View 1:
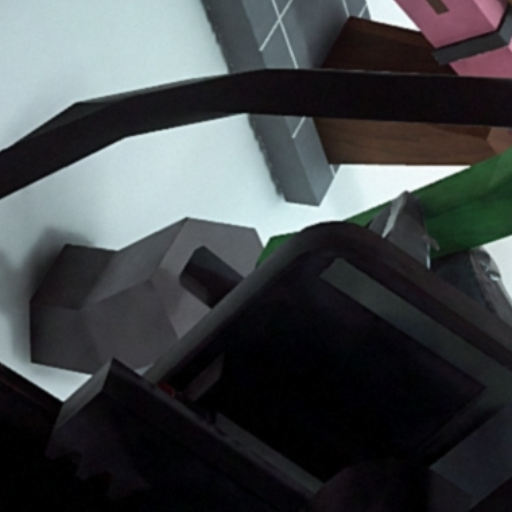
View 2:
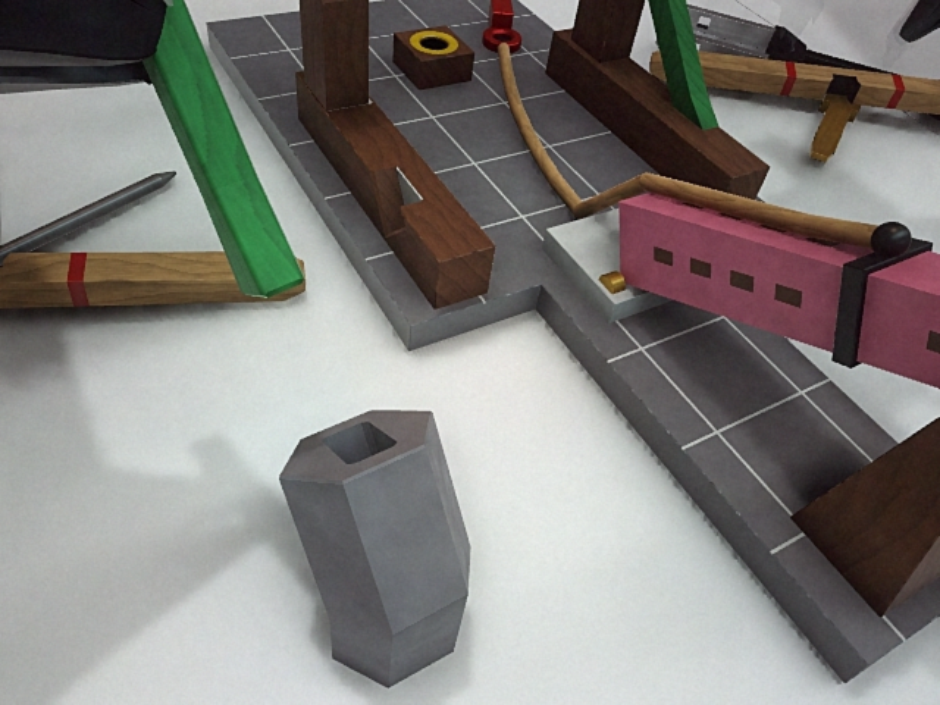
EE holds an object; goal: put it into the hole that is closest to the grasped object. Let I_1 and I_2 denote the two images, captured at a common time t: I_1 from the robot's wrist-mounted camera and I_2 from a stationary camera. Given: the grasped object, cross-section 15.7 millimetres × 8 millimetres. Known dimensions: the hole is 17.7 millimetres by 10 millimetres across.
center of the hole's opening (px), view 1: (221, 288)
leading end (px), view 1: (294, 275)
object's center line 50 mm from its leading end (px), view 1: (453, 215)
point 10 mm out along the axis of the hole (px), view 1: (247, 277)
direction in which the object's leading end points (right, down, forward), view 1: [-0.58, 0.27, 0.77]
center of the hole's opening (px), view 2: (358, 441)
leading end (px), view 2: (273, 289)
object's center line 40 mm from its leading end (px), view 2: (173, 55)
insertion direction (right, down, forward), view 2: [0.24, 0.92, 0.29]
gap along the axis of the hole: 32 mm
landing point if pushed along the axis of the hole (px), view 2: (328, 453)
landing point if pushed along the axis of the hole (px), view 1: (205, 309)
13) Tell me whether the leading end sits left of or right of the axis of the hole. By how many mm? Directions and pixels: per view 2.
left, 6 mm
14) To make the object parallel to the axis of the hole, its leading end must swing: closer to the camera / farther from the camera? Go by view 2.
farther
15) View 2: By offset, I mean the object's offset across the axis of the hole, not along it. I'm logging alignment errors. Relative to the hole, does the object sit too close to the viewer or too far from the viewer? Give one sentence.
It sits too close to the viewer.
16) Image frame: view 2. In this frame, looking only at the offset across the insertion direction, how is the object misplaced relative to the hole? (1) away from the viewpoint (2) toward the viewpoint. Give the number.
2
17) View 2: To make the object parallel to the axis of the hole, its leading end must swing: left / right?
left
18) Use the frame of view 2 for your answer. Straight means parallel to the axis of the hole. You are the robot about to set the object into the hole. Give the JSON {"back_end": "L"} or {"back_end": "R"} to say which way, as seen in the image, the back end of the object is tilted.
{"back_end": "L"}
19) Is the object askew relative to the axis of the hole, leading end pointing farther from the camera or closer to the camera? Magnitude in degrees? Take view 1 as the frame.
farther, 5°
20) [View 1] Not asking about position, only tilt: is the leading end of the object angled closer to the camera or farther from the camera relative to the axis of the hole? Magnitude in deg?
farther, 5°
